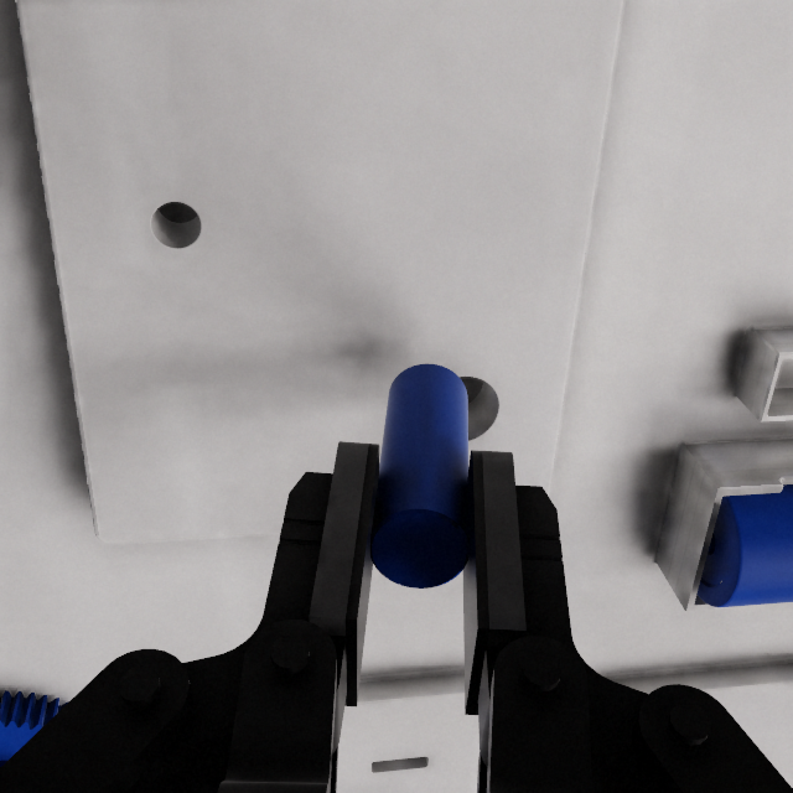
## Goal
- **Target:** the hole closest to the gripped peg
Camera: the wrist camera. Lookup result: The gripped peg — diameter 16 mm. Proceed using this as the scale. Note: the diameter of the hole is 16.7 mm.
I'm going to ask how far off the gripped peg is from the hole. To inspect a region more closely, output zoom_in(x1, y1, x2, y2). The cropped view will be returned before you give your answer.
zoom_in(260, 210, 690, 640)
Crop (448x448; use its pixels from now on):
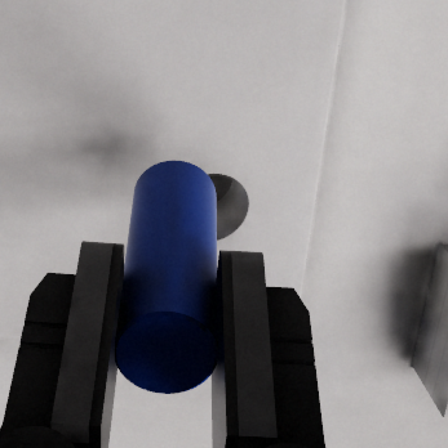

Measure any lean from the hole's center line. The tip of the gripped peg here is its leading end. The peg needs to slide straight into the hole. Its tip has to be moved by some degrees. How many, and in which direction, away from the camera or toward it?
5 degrees, toward the camera.

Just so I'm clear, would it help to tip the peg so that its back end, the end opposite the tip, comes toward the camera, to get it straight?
No

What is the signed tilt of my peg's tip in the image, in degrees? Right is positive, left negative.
11°

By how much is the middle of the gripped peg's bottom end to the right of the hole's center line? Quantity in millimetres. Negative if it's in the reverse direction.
-5.6

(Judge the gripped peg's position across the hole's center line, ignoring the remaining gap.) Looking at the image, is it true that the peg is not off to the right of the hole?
Yes

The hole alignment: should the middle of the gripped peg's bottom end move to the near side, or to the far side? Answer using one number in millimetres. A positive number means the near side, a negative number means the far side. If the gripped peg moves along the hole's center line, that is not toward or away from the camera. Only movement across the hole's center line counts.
-13.8

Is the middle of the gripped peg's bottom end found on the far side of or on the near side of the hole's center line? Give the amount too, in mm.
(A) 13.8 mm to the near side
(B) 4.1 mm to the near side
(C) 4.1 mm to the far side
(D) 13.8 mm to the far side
A

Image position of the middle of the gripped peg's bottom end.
[174, 195]

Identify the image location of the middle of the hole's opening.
[209, 208]

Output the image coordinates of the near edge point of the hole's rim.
[197, 177]

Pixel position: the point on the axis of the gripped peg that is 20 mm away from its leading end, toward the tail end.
[171, 251]

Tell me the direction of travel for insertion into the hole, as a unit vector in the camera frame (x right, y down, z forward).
[-0.15, -0.50, 0.85]

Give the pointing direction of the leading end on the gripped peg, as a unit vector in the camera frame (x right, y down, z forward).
[0.06, -0.50, 0.87]

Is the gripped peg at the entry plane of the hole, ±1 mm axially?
no

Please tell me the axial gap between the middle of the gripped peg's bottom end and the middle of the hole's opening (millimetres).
11.9 mm

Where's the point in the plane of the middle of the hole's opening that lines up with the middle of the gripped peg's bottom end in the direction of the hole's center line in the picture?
[164, 166]

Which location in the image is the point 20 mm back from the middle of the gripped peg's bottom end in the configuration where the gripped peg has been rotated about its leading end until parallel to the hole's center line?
[195, 251]

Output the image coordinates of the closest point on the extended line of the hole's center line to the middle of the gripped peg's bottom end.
[222, 238]

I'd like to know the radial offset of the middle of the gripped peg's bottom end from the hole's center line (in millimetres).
14.9 mm
